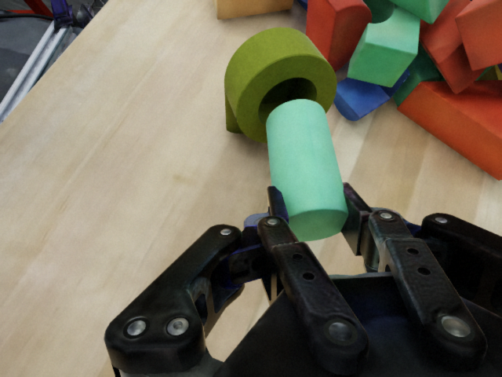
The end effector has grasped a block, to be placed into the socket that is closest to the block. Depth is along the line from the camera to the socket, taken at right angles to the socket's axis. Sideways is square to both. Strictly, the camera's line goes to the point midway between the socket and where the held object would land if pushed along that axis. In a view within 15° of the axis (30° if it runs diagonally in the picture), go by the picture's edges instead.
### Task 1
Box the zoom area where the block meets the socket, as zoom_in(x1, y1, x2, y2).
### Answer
zoom_in(210, 50, 420, 260)
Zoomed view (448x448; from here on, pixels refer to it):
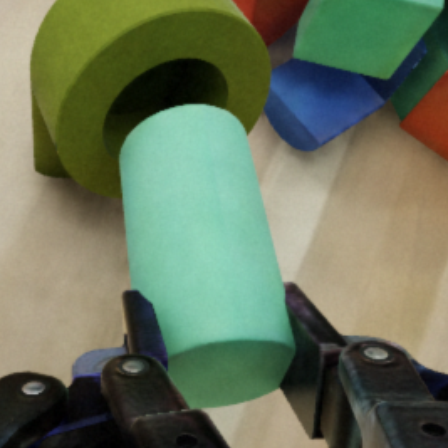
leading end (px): (181, 151)
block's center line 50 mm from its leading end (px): (206, 293)
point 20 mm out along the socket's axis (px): (190, 161)
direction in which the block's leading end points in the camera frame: [-0.04, -0.84, 0.55]
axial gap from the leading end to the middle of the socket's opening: 12.5 mm
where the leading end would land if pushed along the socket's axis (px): (166, 124)
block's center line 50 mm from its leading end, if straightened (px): (255, 281)
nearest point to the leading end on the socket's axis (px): (180, 143)
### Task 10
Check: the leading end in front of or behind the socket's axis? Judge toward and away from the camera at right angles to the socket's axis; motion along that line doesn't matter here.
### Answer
behind
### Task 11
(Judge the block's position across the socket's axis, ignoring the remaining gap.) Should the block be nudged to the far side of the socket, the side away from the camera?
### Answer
No
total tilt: 14°
